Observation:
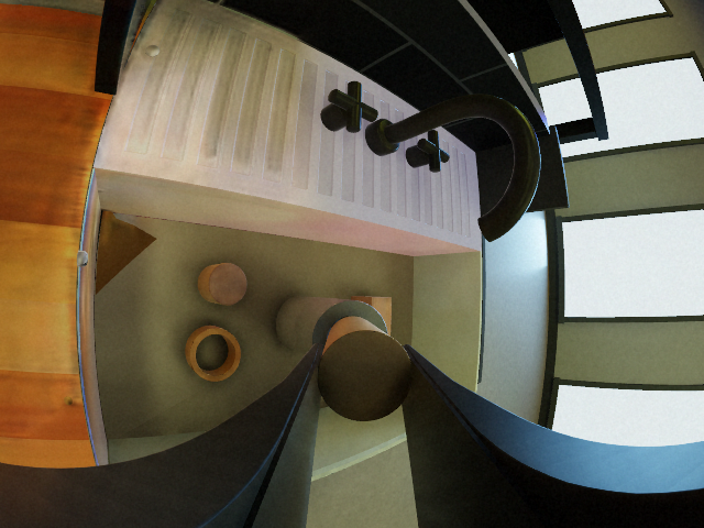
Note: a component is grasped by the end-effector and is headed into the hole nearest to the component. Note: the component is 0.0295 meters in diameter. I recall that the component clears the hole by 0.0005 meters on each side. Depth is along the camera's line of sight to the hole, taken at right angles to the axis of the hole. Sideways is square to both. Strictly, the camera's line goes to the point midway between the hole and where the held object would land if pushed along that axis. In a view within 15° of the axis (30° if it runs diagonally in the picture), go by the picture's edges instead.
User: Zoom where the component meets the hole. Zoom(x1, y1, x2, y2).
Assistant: zoom(250, 190, 510, 450)
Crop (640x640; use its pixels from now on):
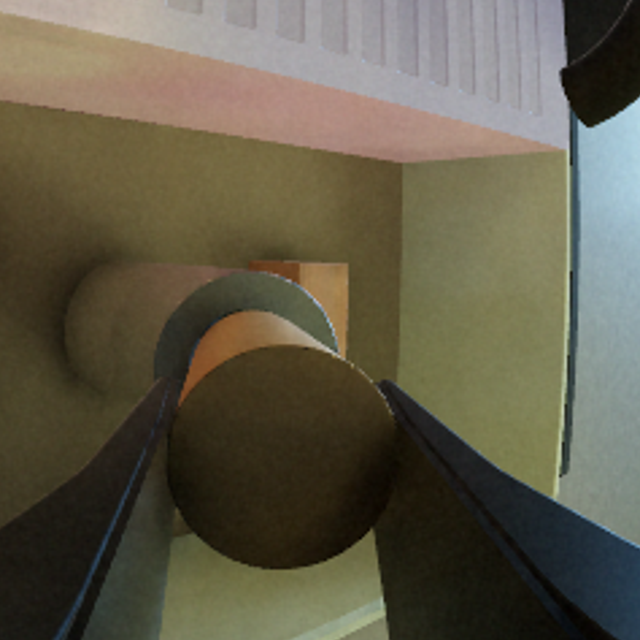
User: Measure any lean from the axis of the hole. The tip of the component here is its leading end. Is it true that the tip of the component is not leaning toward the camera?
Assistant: Yes
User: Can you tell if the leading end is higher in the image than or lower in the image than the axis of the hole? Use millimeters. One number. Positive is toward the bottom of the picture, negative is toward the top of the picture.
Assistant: 0
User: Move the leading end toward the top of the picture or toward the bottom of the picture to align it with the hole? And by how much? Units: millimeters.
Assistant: 0 mm
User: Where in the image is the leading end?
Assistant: (253, 372)
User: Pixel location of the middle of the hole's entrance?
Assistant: (249, 370)
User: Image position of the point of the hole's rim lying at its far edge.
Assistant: (300, 394)
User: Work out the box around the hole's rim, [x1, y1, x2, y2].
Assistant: [188, 308, 307, 430]
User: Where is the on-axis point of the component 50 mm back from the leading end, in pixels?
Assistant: (265, 407)
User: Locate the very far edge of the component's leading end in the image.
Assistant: (308, 399)
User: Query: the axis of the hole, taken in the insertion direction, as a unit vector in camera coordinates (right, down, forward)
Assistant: [-0.31, 0.08, 0.95]
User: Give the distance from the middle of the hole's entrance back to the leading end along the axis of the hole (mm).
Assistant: 4 mm
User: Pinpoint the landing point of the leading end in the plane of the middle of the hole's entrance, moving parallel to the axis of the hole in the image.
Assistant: (248, 369)
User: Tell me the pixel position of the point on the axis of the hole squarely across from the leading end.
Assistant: (254, 372)
